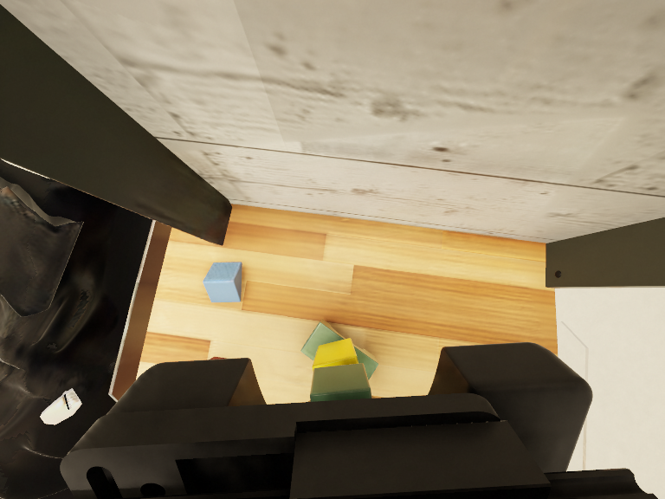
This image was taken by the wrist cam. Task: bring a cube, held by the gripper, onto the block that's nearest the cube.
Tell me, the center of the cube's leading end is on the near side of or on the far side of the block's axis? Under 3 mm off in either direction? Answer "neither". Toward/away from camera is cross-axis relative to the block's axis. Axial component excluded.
neither

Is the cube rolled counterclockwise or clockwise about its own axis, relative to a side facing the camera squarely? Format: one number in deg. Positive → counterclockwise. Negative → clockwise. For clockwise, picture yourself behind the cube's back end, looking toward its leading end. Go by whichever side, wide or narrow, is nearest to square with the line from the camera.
1.0

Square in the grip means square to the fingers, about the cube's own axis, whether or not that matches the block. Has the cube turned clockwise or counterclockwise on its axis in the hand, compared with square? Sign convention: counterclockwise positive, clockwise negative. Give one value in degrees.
2.5

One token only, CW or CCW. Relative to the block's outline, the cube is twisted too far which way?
CW

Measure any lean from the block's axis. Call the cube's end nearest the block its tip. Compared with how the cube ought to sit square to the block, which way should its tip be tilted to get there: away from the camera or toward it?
Away from the camera

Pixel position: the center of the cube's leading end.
(340, 389)

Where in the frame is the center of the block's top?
(339, 384)

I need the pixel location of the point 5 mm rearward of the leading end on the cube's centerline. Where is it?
(341, 394)

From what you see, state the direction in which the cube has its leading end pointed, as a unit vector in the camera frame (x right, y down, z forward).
[-0.01, 0.01, 1.00]

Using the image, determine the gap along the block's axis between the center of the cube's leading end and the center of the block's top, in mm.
7.7 mm

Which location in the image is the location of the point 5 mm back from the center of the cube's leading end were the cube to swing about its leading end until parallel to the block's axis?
(341, 393)

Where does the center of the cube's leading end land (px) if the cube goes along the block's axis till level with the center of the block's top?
(340, 384)
